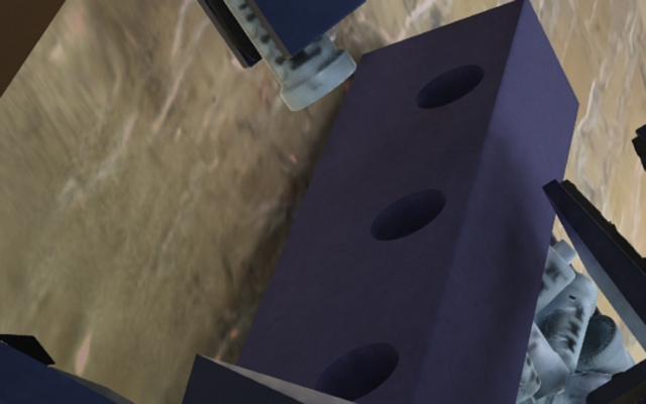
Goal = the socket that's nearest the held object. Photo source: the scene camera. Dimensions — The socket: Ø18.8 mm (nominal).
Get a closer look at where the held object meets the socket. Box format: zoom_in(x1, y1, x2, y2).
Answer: zoom_in(210, 20, 500, 310)
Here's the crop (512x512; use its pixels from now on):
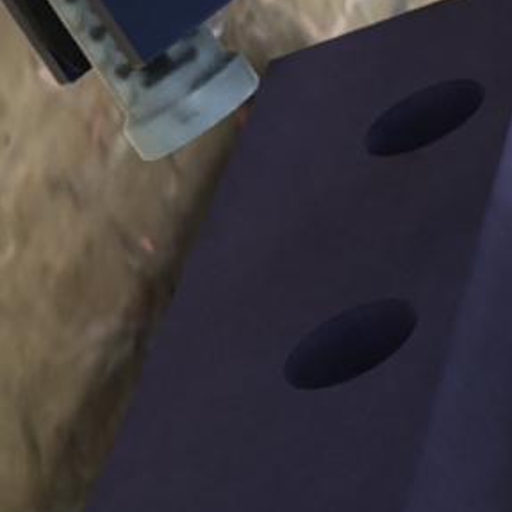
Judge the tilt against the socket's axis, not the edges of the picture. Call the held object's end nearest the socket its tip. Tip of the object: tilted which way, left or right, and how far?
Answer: 6° to the right
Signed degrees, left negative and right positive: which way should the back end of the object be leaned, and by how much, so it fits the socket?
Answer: +6°
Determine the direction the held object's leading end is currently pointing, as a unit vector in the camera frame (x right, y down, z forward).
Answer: [0.56, 0.80, 0.18]
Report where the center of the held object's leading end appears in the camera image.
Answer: [202, 121]
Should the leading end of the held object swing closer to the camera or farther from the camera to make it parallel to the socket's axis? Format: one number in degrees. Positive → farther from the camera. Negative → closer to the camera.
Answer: 13
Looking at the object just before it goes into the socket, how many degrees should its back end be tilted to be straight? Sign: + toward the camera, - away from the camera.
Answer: +13°
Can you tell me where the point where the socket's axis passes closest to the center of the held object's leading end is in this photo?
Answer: [233, 128]
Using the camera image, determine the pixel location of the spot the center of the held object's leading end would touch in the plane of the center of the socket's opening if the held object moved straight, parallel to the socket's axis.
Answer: [318, 333]
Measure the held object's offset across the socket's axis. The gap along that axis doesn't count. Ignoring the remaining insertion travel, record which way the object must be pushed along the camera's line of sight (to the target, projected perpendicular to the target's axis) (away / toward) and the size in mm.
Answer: Toward, 7.1 mm
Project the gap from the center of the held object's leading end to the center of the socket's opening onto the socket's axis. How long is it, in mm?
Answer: 33.1 mm
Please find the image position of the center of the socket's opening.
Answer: [350, 343]
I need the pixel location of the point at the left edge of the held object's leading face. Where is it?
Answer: [144, 161]
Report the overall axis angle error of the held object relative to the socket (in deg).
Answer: 15°
